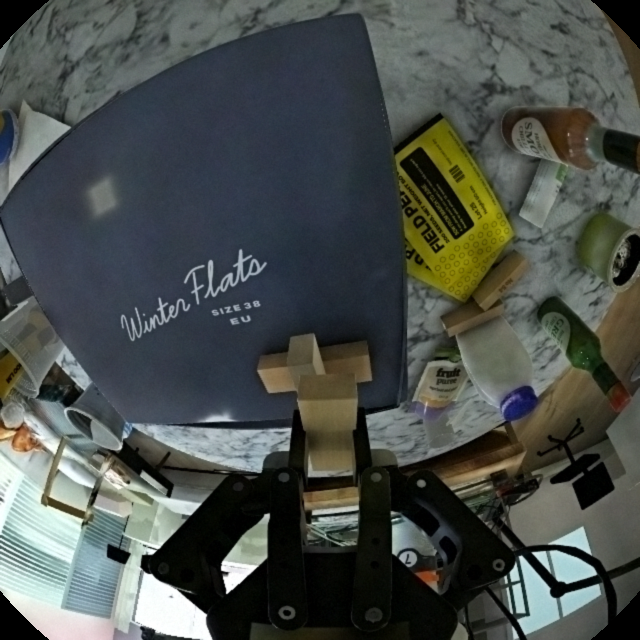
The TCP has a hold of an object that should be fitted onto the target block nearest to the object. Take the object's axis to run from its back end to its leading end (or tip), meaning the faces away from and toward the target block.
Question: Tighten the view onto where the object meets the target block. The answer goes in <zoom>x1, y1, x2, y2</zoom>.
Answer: <zoom>200, 310, 390, 500</zoom>
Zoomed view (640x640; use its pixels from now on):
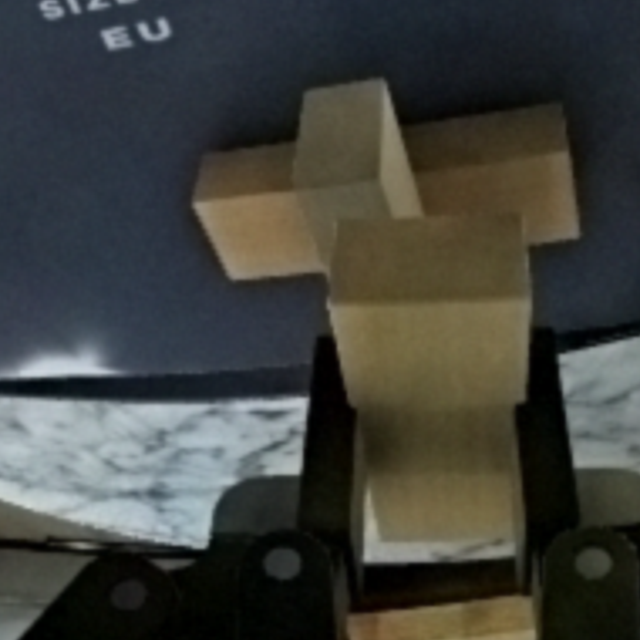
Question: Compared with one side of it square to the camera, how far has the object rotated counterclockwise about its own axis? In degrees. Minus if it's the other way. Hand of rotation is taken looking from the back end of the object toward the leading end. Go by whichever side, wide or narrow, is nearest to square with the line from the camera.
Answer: 1.7
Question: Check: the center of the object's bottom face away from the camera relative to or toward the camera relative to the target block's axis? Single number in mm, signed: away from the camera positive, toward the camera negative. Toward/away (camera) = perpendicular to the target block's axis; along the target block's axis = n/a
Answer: -12.0
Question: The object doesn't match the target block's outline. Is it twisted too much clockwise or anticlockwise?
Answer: clockwise
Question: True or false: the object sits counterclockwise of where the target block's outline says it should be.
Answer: False.
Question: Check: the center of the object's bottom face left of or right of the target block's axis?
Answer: right
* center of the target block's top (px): (387, 326)
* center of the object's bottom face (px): (439, 369)
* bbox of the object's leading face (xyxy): [334, 210, 523, 475]
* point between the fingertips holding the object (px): (439, 372)
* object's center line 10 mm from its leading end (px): (440, 422)
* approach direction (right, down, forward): [0.01, -0.59, 0.81]
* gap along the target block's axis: 17.8 mm
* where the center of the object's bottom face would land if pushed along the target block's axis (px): (438, 285)
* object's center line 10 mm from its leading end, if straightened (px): (440, 421)
